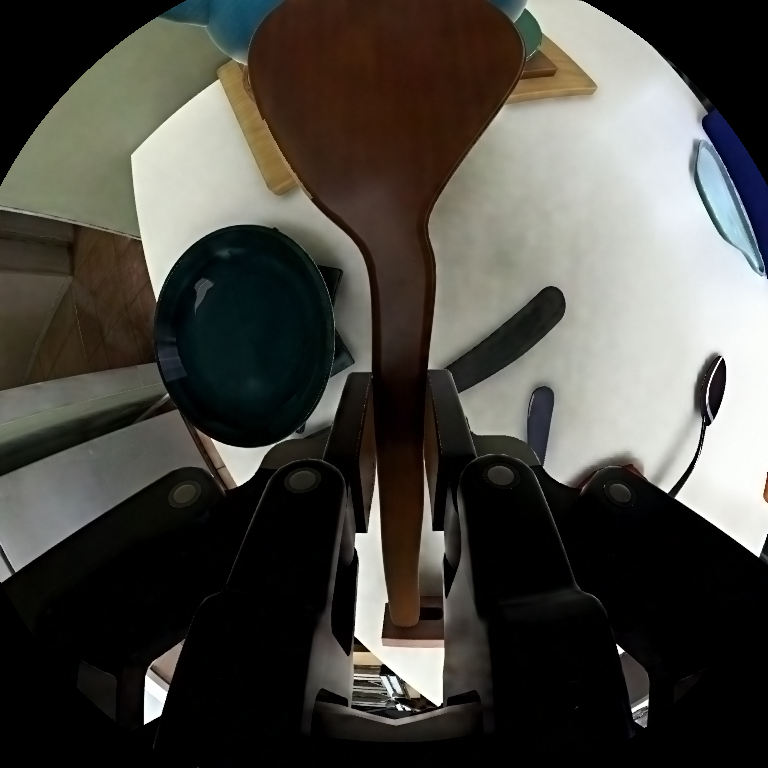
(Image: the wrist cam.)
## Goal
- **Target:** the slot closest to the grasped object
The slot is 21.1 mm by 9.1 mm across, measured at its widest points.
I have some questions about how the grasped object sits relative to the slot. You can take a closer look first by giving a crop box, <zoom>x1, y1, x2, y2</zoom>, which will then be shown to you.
<zoom>320, 570, 440, 690</zoom>
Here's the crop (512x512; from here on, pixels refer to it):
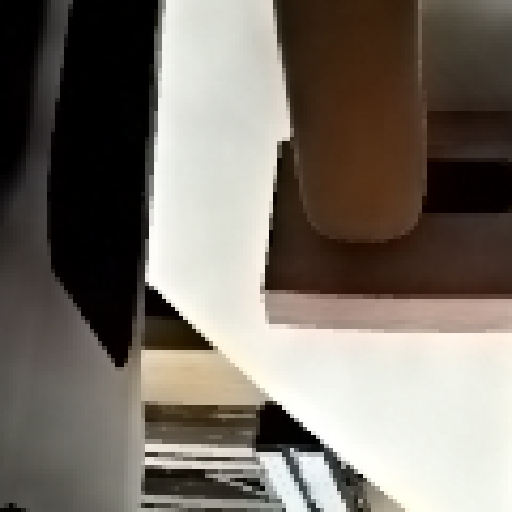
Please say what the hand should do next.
Turn the grasped object 3 degrees clockwise, as seen from its back end. Shift the grasped object 13 mm right and 10 mm away from the camera. Then push it straight in.
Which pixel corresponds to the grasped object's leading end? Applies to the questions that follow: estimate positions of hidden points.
(362, 228)
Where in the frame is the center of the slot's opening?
(448, 186)
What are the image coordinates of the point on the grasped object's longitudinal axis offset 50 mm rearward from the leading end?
(364, 118)
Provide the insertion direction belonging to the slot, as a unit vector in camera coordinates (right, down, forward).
[0.04, 0.90, 0.43]
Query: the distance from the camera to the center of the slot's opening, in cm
23.1 cm
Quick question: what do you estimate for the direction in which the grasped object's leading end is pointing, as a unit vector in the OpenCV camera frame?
[0.05, 0.90, 0.43]
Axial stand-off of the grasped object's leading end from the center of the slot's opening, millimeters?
0 mm
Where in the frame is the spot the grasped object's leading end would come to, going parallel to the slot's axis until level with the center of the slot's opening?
(362, 229)
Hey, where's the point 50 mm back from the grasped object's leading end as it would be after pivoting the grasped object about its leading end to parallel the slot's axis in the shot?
(367, 116)
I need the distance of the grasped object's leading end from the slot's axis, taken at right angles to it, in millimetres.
16 mm
